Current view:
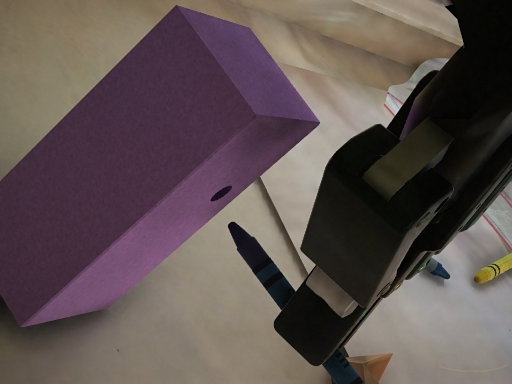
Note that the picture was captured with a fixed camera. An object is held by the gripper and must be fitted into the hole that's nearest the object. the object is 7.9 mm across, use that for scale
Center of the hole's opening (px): (221, 193)
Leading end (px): (229, 222)
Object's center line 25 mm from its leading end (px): (272, 279)
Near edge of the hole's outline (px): (219, 190)
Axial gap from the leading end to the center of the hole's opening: 8.3 mm
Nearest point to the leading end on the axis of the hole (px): (234, 212)
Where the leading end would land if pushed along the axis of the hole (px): (217, 204)
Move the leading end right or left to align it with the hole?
Right
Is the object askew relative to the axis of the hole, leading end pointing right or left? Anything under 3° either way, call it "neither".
neither
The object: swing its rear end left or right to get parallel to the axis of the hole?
Left
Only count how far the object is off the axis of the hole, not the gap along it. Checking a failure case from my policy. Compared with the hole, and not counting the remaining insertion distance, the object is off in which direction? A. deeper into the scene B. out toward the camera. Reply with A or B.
A
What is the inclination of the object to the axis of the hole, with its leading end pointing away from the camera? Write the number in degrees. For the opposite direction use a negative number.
-5
